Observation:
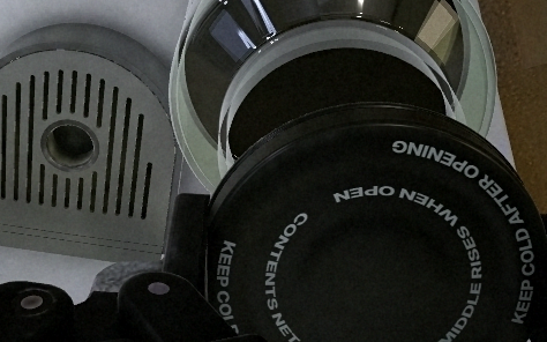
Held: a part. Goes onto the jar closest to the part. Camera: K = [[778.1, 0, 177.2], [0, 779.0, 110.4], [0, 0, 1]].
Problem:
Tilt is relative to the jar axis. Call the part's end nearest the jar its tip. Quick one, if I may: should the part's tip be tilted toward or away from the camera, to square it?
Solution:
Toward

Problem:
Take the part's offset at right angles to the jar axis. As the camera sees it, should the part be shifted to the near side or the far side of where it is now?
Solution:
the near side

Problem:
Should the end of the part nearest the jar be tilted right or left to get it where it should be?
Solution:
right
